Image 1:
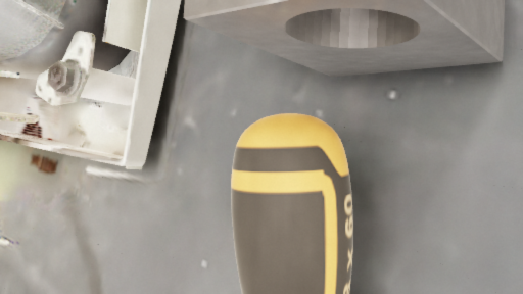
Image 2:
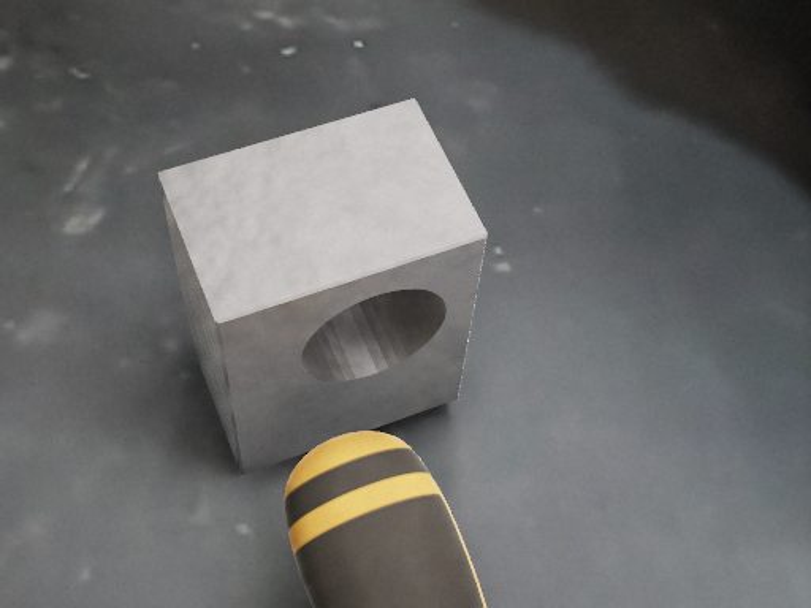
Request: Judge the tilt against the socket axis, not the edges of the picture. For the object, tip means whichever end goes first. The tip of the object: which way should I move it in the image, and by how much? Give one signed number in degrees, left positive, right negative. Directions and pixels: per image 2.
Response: 2°

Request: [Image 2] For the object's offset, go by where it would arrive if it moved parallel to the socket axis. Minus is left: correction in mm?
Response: 16.3 mm

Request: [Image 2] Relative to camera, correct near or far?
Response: Far

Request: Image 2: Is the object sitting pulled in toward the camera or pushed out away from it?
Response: Pulled in toward the camera, 5.1 mm.

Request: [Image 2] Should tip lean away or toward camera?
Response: away

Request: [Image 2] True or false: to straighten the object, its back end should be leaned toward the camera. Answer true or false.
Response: true

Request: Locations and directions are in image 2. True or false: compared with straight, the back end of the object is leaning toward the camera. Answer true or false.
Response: false
